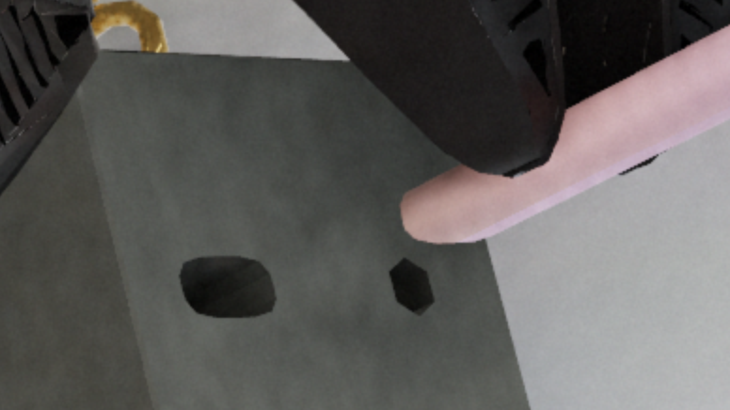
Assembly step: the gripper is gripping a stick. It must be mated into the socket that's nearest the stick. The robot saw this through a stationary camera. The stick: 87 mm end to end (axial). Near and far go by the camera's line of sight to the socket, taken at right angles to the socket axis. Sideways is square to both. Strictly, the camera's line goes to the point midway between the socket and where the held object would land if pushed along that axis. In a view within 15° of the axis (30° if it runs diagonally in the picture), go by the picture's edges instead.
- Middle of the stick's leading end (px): [437, 220]
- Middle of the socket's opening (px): [228, 287]
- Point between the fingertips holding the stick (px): [581, 162]
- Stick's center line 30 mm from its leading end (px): [646, 114]
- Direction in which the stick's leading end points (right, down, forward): [-0.52, 0.29, 0.80]
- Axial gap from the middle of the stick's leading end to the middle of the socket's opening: 21.5 mm
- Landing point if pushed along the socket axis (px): [289, 295]
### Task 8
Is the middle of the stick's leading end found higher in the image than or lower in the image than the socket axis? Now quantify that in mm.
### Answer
Lower, 3.5 mm
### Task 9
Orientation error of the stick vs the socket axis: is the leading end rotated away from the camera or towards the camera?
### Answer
Away
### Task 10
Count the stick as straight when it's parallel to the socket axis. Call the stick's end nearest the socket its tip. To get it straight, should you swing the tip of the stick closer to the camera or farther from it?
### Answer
closer
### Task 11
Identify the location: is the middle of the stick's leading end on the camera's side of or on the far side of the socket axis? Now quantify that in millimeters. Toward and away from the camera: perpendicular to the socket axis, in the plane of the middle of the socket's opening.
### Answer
Far side, 7.5 mm
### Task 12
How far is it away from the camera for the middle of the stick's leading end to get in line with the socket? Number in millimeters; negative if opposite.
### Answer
-7.5
